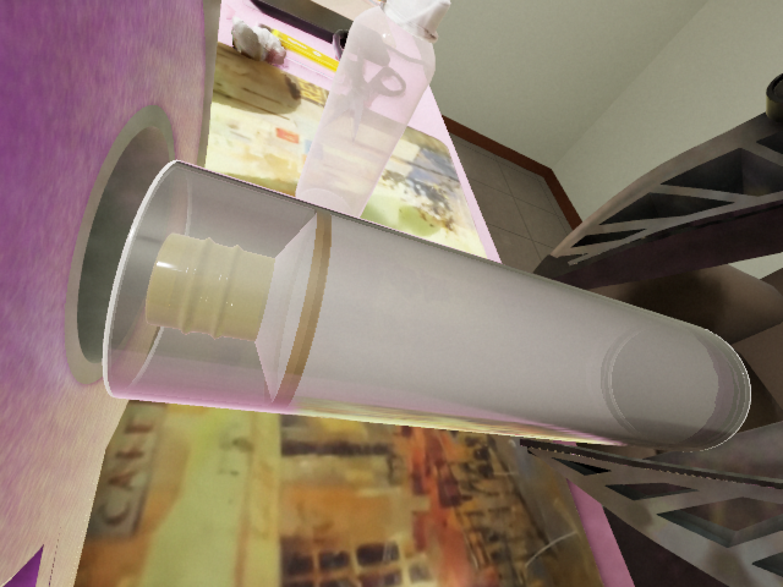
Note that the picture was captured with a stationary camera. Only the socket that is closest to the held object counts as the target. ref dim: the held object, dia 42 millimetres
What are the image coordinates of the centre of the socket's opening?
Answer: (134, 246)

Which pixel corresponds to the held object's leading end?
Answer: (155, 276)

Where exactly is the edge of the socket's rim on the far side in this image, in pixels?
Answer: (157, 254)

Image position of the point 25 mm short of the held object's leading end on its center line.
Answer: (294, 305)

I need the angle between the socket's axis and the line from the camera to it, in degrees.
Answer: 77

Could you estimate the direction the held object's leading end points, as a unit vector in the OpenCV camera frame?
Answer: [-0.90, -0.22, -0.37]

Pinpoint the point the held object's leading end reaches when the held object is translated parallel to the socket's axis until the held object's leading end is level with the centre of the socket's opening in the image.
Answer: (121, 269)

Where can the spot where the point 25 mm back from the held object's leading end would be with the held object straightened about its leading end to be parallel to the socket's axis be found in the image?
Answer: (294, 305)

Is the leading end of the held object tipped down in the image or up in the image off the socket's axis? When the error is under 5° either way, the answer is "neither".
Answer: neither

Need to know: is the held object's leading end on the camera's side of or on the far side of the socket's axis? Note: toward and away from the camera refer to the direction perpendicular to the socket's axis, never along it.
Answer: Camera's side

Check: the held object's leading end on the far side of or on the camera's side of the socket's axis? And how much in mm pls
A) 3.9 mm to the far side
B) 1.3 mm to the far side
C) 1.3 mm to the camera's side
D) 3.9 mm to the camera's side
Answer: D

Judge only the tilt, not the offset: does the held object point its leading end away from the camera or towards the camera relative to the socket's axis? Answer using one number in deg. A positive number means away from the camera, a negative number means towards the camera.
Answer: 1
